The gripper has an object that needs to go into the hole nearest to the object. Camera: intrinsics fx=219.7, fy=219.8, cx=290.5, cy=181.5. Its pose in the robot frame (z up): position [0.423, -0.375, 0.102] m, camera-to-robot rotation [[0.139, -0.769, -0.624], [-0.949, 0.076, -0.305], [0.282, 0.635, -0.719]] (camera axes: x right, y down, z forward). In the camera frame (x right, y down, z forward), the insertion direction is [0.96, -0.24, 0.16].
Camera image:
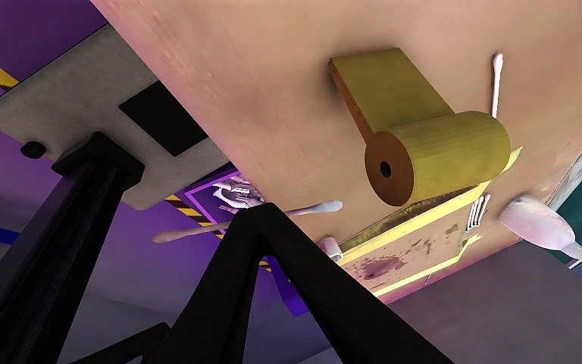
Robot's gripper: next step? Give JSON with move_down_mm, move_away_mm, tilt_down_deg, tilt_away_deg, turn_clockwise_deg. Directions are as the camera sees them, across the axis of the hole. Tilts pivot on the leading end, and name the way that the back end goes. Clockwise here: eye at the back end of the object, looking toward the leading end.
{"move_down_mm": -7.9, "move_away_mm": -8.8, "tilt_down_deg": 5, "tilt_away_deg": -9, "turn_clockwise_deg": 0}
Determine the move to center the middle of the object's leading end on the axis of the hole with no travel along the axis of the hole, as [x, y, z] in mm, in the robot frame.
[11.6, 2.5, -0.3]
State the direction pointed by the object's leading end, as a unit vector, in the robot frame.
[0.28, -0.95, 0.17]
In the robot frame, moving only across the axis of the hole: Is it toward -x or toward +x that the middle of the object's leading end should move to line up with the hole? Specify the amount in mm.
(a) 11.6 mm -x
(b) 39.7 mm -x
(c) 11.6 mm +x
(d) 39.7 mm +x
c
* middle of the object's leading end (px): (342,203)
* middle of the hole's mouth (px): (385,169)
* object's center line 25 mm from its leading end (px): (277,215)
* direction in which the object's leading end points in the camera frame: [0.98, -0.18, -0.01]
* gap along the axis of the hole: 15.1 mm
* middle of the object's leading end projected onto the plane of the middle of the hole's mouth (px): (378,193)
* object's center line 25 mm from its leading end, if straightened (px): (278,221)
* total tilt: 11°
